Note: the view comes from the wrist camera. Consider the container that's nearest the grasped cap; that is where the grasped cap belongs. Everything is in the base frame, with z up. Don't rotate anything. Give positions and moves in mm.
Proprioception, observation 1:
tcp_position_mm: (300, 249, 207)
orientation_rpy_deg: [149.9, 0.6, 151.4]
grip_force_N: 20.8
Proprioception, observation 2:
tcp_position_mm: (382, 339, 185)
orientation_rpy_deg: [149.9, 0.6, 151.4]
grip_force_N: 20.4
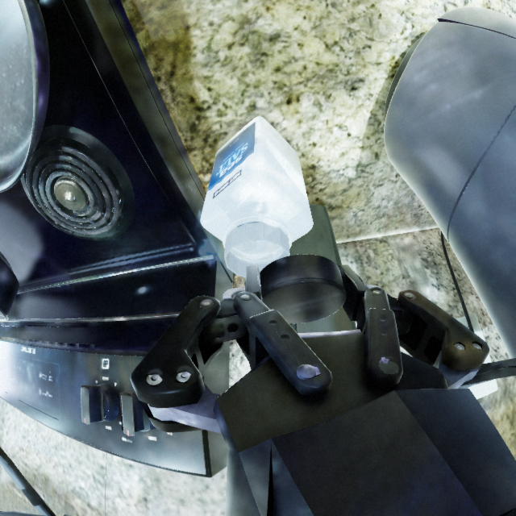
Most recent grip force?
20.4 N

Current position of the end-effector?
(382, 339, 185)

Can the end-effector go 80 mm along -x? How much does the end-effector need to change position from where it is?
(-80, 0, 0)
